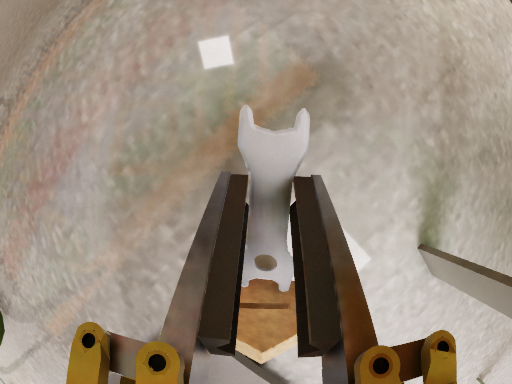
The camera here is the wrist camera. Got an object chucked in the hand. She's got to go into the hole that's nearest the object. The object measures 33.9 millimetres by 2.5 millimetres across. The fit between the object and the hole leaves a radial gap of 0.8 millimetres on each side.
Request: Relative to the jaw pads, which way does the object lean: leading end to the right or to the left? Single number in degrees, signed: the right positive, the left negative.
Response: 0
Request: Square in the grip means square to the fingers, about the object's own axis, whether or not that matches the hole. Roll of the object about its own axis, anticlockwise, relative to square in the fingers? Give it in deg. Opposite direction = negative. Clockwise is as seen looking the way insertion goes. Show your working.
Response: Across its leading end, its midline runs from (241, 285) to (286, 291)
Square in the fingers, that would run from (240, 287) to (286, 289)
So it's rolled about 6° clockwise
So: -6
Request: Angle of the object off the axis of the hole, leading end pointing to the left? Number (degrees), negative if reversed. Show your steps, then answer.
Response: Leading end at (263, 288)
50 mm back along its center line: (268, 224)
If it were straight, that would be at (266, 234)
The difference has a component of 1.1 px to the right
At about 2.08 px/mm, that's 1.1 / 2.08 = 0.5 mm
Its rear end leans asin(0.5 / 50) = 1° that way, so its leading end points to the left
So: 1
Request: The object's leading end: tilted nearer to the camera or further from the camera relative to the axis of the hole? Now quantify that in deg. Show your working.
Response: Leading end at (263, 288)
50 mm back along its center line: (268, 224)
If it were straight, that would be at (266, 234)
The difference has a component of 10.7 px further from the camera
At about 1.46 px/mm, that's 10.7 / 1.46 = 7.3 mm
Its rear end leans asin(7.3 / 50) = 8° that way, so its leading end points nearer to the camera
So: 8° nearer
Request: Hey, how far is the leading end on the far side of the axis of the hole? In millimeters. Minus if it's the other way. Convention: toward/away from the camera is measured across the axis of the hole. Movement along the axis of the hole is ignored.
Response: 8.4
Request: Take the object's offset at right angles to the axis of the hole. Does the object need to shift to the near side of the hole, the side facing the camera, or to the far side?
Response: near
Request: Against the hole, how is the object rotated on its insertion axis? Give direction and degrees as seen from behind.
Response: Clockwise 7°
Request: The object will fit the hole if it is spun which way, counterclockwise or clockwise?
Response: counterclockwise
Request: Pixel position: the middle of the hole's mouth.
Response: (262, 306)
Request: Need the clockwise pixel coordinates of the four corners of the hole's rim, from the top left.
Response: (235, 302), (289, 303), (290, 308), (234, 307)
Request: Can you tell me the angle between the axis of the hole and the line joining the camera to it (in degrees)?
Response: 26
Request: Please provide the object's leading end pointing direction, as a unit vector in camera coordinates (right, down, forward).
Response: [-0.03, 0.89, 0.46]
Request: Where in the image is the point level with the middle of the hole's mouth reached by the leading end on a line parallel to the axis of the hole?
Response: (263, 294)
